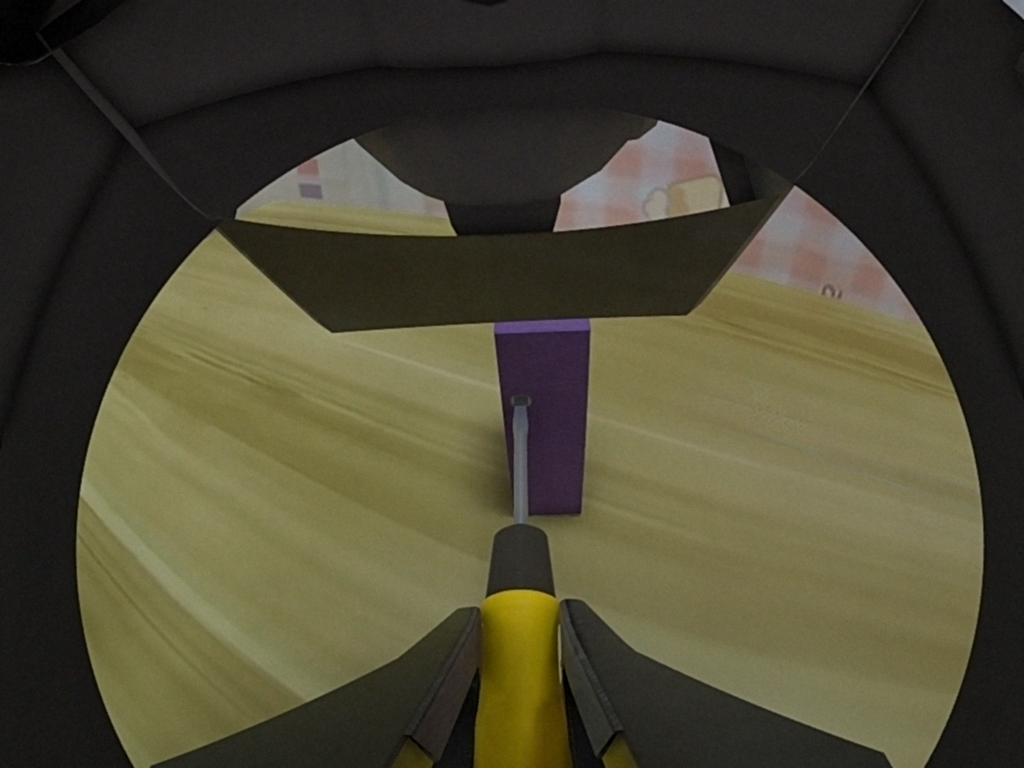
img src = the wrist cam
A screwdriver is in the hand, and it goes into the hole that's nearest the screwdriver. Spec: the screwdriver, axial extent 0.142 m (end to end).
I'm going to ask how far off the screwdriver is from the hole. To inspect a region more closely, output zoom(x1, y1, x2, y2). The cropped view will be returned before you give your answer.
zoom(470, 350, 620, 500)
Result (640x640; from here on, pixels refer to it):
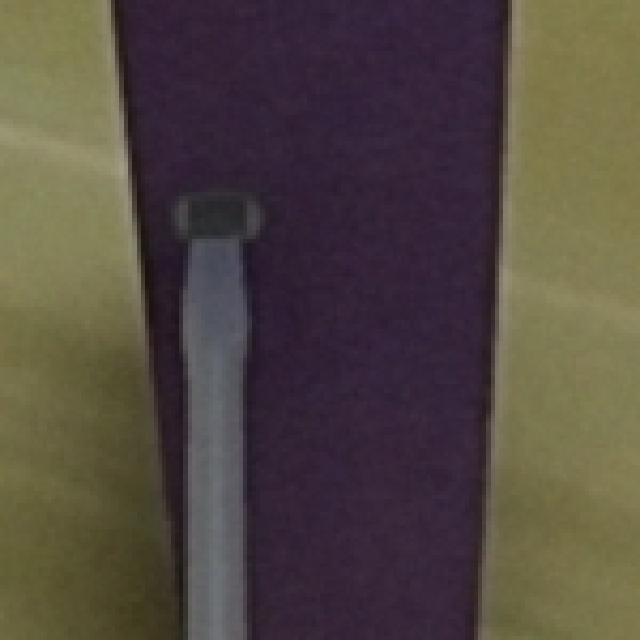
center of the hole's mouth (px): (215, 217)
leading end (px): (215, 242)
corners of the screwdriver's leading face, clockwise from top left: (189, 237), (241, 236), (241, 246), (189, 248)
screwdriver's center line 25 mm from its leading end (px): (216, 515)
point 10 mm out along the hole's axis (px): (214, 316)
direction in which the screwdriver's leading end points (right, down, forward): [0.01, -0.64, 0.77]
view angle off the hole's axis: 43 deg
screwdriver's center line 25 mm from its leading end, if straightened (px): (211, 522)
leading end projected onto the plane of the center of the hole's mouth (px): (216, 181)
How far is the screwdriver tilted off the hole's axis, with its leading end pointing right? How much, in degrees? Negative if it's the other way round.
-1
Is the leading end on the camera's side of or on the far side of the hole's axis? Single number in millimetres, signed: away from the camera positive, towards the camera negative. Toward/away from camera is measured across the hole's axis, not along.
-3.6
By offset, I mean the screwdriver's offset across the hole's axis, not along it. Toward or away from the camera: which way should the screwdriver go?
Away from the camera
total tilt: 2 deg
